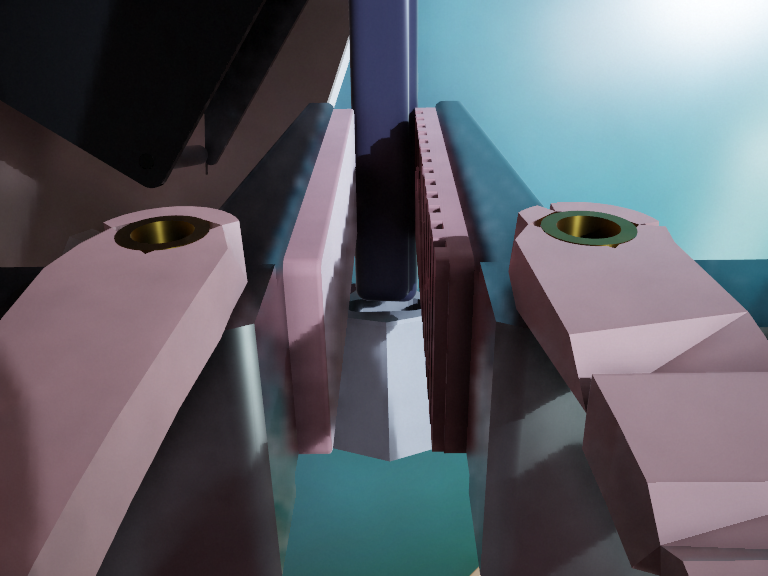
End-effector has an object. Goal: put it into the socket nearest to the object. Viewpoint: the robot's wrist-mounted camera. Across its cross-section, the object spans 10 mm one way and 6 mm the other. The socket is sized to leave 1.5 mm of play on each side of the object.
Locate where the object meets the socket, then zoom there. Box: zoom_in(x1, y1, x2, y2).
zoom_in(290, 40, 590, 340)
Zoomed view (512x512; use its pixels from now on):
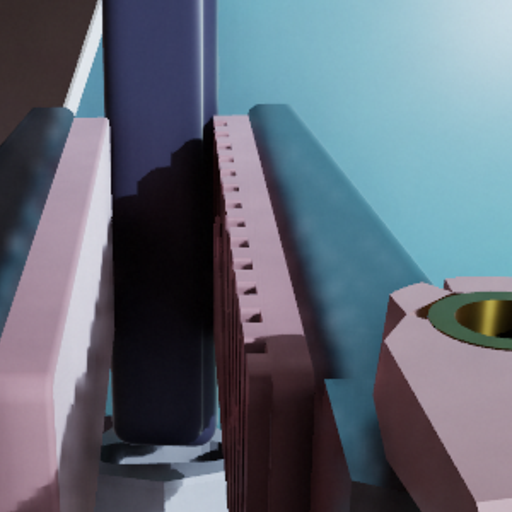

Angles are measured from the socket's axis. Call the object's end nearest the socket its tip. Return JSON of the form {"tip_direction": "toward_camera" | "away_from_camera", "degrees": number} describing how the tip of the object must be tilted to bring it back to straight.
{"tip_direction": "toward_camera", "degrees": 5}

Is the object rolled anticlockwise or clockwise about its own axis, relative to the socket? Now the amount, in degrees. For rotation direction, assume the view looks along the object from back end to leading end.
clockwise, 8°

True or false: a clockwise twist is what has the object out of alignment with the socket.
True

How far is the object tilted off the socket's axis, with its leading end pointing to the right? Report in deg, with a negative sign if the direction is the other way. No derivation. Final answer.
-1

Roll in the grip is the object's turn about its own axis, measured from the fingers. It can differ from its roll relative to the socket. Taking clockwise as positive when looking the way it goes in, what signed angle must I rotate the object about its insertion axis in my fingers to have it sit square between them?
-7°

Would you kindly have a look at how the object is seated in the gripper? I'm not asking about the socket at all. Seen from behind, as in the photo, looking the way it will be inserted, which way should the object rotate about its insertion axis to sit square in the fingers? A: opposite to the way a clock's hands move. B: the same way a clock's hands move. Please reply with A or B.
A
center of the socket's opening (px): [163, 451]
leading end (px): [165, 441]
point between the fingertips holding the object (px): [162, 228]
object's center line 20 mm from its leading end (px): [163, 233]
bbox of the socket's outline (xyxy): [97, 440, 229, 464]
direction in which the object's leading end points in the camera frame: [0.01, 0.96, 0.29]
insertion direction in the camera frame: [0.02, 0.98, 0.22]
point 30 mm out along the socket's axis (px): [155, 139]
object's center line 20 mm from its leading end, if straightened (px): [160, 232]
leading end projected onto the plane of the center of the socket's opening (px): [166, 457]
